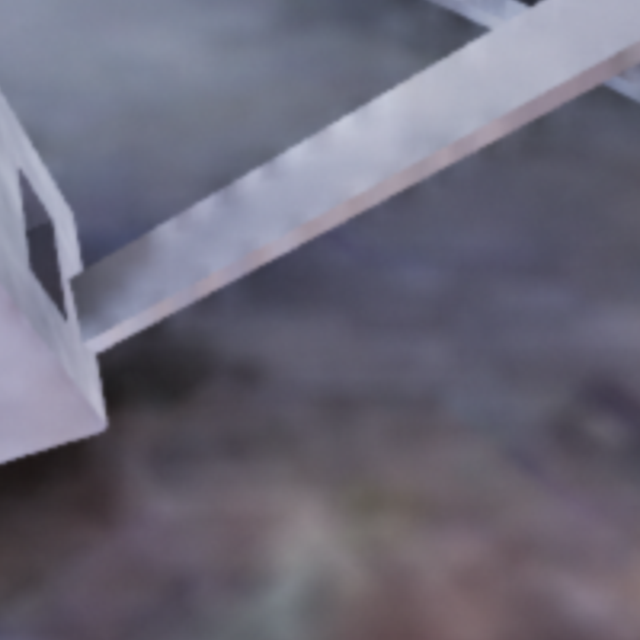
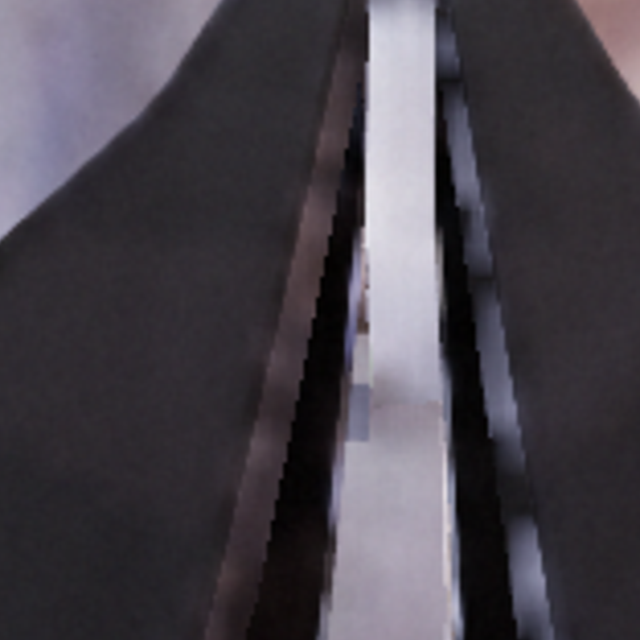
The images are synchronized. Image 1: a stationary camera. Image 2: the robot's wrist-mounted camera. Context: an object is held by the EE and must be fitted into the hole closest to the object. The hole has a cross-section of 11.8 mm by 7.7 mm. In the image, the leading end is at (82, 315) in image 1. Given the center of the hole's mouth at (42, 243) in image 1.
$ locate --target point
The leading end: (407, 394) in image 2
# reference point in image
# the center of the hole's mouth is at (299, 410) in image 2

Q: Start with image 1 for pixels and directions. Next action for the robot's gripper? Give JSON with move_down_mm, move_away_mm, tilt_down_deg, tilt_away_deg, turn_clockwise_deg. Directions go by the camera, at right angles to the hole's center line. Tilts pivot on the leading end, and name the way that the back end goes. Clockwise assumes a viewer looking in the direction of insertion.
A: {"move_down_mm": -6.5, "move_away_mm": 6.6, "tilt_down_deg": 9, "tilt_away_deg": 10, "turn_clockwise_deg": 6}
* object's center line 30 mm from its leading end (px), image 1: (478, 101)
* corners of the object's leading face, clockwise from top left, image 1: (68, 279), (82, 289), (97, 353), (82, 344)
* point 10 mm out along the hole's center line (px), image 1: (157, 199)
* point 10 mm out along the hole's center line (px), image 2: (297, 326)
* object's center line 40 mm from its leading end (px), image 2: (411, 81)
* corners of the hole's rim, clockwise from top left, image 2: (233, 379), (369, 382), (367, 441), (225, 437)
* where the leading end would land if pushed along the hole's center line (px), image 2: (407, 416)
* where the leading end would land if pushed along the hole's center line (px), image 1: (51, 326)
